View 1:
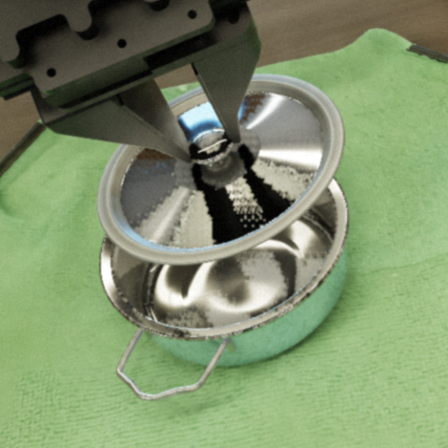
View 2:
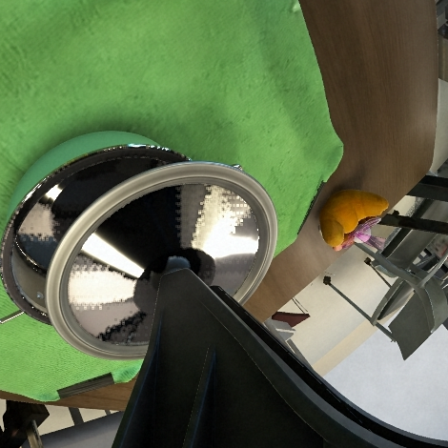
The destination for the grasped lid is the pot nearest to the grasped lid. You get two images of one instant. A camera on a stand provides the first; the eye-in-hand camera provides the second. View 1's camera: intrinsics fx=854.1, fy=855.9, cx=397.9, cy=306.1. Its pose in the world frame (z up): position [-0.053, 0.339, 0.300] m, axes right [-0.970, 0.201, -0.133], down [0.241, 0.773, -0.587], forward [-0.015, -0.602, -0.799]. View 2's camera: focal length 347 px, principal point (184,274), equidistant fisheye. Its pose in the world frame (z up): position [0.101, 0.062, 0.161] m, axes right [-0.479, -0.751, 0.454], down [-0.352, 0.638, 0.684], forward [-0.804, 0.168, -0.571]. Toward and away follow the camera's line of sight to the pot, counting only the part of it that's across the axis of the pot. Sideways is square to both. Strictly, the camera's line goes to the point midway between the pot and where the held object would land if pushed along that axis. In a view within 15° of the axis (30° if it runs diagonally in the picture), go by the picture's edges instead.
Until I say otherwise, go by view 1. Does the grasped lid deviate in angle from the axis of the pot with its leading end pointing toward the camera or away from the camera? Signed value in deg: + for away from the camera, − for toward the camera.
-2
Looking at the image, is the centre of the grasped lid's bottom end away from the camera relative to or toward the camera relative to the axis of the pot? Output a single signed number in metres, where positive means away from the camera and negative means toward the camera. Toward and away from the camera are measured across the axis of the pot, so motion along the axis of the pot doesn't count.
+0.011
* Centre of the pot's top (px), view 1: (223,232)
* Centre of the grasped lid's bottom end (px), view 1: (221,166)
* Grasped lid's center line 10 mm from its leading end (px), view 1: (210,146)
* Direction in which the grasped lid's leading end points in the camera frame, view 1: [0.22, 0.58, 0.78]
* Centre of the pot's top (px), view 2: (118,254)
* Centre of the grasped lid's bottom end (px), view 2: (171,276)
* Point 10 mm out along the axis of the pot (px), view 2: (126,270)
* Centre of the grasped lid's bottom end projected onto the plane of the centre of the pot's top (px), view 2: (149,241)
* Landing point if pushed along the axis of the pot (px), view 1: (237,205)
